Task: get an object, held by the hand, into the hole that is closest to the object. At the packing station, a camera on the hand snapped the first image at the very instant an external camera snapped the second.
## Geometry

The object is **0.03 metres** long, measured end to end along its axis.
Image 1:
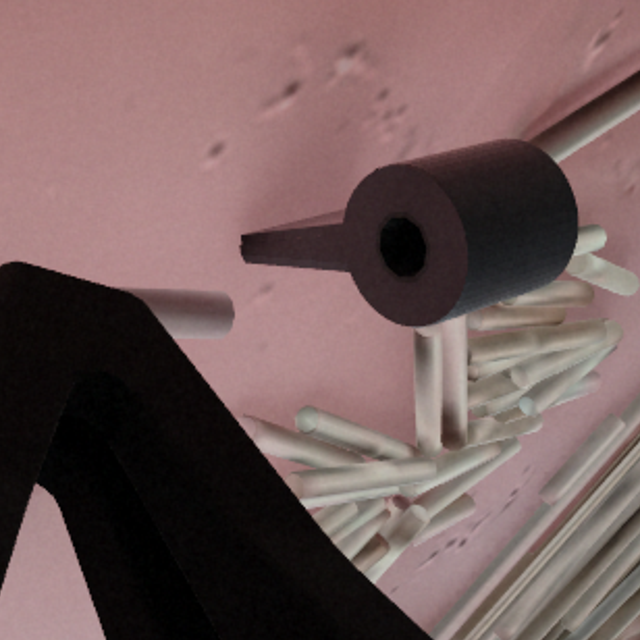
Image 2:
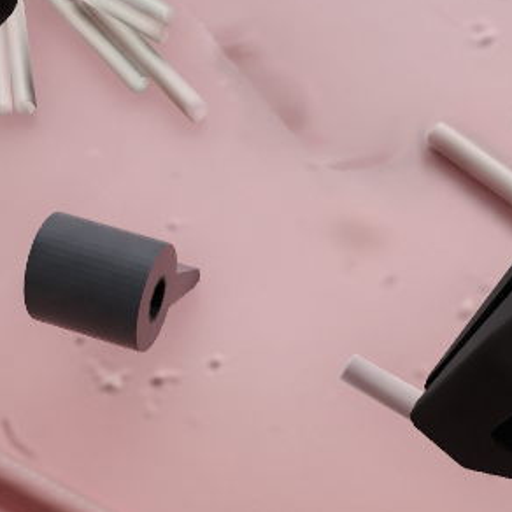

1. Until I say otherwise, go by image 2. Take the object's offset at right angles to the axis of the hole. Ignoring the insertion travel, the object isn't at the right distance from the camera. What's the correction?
Move it farther from the camera.
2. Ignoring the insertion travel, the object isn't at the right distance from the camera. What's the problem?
It's too close to the camera.
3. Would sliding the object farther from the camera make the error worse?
No
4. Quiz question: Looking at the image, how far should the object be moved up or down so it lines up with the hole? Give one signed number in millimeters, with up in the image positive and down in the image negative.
+1.8 mm
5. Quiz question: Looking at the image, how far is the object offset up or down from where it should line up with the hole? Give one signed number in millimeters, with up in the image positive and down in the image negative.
-1.8 mm
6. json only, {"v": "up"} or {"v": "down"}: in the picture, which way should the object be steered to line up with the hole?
{"v": "up"}
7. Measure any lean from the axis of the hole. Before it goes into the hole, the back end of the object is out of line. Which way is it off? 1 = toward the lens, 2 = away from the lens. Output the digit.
2
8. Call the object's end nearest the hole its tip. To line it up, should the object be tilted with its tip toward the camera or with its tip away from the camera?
Tilt it 5.9° with its tip away from the camera.
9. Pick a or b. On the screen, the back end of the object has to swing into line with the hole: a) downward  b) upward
b
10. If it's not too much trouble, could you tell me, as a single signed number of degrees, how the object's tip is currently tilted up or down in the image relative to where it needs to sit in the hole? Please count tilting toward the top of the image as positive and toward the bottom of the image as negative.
+12.7°
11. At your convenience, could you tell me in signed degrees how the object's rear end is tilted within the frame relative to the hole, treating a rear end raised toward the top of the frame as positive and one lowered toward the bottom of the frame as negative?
-12.7°
